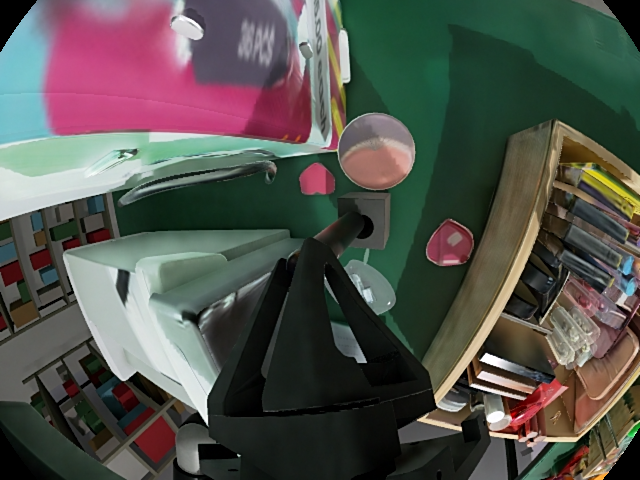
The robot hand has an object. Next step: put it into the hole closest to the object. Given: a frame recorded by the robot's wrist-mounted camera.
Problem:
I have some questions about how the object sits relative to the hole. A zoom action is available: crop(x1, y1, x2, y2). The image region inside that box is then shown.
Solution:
crop(300, 160, 400, 260)
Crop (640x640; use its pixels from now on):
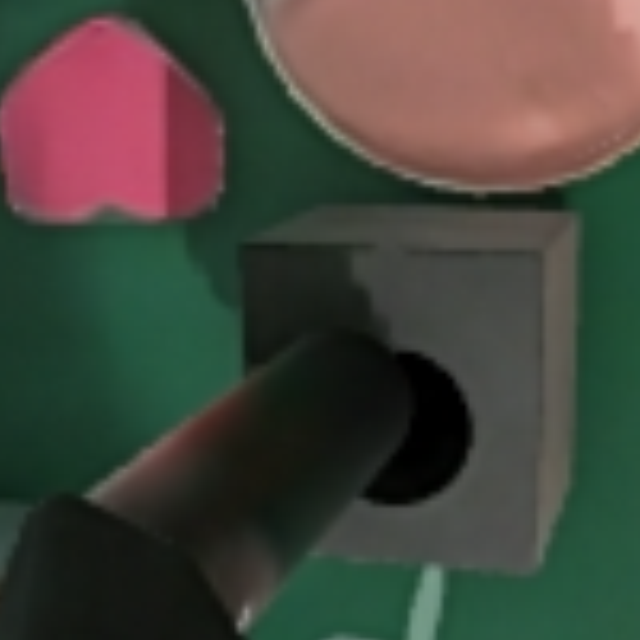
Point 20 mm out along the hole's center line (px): [356, 469]
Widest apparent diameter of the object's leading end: 146 px
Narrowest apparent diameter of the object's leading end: 137 px
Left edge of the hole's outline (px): [313, 420]
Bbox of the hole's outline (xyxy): [313, 348, 471, 505]
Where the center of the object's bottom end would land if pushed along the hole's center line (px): [345, 396]
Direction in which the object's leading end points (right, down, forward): [0.35, -0.28, 0.89]
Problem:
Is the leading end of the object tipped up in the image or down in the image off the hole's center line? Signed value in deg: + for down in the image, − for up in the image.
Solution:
0
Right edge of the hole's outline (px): [472, 436]
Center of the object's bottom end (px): [343, 398]
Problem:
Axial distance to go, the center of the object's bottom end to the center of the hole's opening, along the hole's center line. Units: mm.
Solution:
Unclear at this size: probably 0 to 5 mm. A closer look would settle it.
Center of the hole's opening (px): [391, 428]
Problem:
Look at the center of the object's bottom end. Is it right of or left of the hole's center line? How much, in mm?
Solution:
Left, 6.2 mm
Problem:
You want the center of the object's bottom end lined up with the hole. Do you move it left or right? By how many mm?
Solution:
Right, 6.2 mm
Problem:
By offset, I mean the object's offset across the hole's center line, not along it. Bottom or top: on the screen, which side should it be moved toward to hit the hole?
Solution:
bottom
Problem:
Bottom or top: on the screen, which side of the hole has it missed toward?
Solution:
top
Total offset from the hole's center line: 7.2 mm
